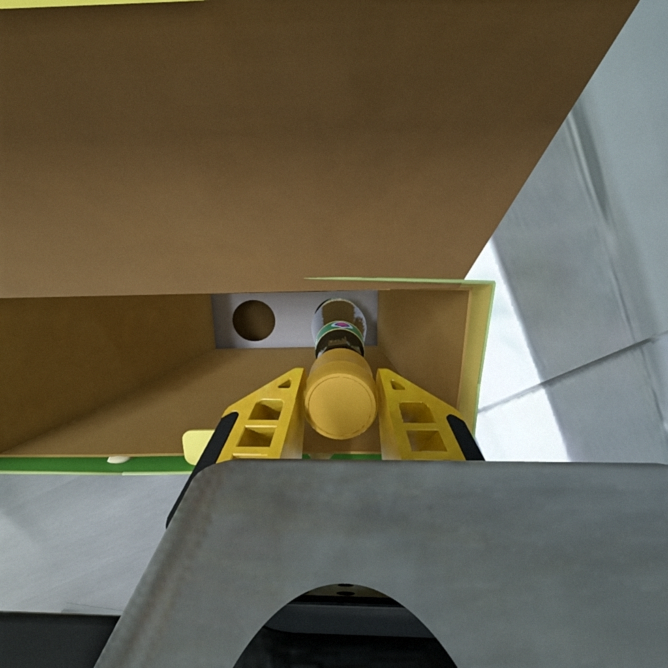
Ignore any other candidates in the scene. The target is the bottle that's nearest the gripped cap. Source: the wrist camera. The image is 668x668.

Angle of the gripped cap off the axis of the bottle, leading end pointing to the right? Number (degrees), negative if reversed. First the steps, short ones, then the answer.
Leading end at (340, 378)
30 mm back along its center line: (340, 403)
If it were straight, that would be at (341, 402)
The difference has a component of 1.5 px to the left
At about 2.32 px/mm, that's 1.5 / 2.32 = 0.6 mm
Its rear end leans asin(0.6 / 30) = 1° that way, so its leading end points to the right
=> 1
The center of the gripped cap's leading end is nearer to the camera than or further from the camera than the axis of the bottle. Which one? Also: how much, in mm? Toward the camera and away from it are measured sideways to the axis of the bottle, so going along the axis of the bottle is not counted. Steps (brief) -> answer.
Leading end at (340, 378), bottle at (340, 366)
Gap along the axis ≈ 10.9 mm
Pushed straight on, it lands at (340, 371)
Its miss has a component of 5.0 px further from the camera
Scale that way ≈ 1.64 px/mm
Offset = 5.0 / 1.64 = 3.0 mm
=> Further, 3.0 mm
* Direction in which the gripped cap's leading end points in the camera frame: [0.03, -0.19, 0.98]
